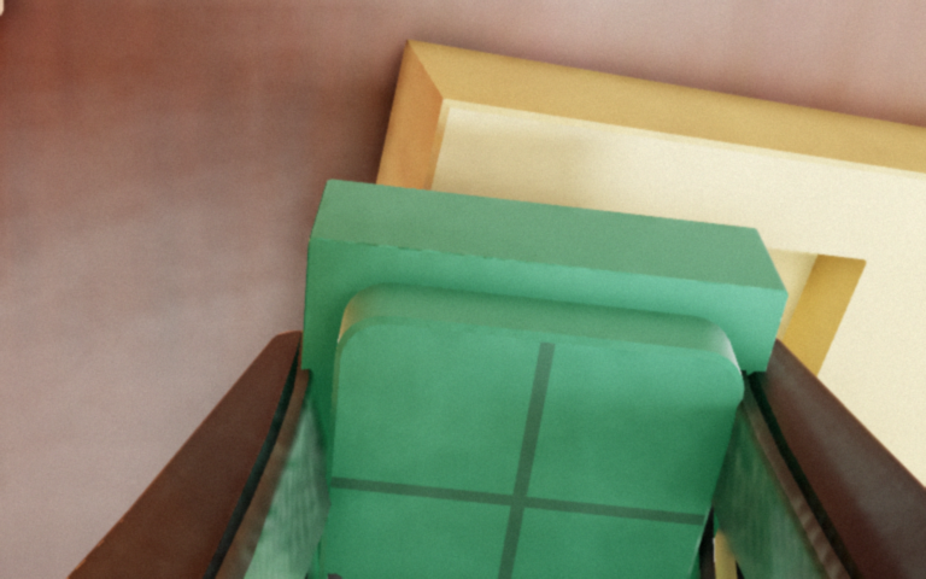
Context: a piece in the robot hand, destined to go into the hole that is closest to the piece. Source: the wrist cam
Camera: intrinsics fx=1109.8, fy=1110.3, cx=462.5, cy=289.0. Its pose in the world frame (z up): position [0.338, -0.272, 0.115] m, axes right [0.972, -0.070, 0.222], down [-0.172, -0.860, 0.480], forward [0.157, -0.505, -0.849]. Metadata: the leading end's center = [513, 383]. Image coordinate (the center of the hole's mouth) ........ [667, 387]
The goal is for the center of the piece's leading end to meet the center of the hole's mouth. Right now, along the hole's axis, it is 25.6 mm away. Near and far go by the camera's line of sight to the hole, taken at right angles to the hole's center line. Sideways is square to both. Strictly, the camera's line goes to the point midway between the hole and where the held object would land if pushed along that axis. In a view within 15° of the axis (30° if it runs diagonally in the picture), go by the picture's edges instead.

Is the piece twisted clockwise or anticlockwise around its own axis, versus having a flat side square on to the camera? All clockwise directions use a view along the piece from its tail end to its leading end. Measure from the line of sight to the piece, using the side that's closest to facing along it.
clockwise

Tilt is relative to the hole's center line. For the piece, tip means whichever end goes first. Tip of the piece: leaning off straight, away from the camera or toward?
Away

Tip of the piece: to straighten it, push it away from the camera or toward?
Toward

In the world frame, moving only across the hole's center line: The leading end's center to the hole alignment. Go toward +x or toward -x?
+x

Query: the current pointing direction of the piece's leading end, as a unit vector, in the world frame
[0.24, -0.02, -0.97]

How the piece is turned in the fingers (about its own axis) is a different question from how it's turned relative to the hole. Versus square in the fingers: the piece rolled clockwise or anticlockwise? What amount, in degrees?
clockwise, 8 degrees

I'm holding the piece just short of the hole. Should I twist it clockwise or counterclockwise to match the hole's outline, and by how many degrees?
Clockwise, 7 degrees.

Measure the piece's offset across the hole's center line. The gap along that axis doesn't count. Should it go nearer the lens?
No

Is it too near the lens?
Yes

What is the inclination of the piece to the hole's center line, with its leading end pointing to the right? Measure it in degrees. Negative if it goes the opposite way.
12
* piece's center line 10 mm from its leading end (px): [517, 463]
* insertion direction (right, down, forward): [-0.22, -0.48, 0.85]
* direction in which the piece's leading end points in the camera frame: [0.02, -0.49, 0.87]
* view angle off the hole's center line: 41 degrees
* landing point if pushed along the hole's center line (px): [445, 239]
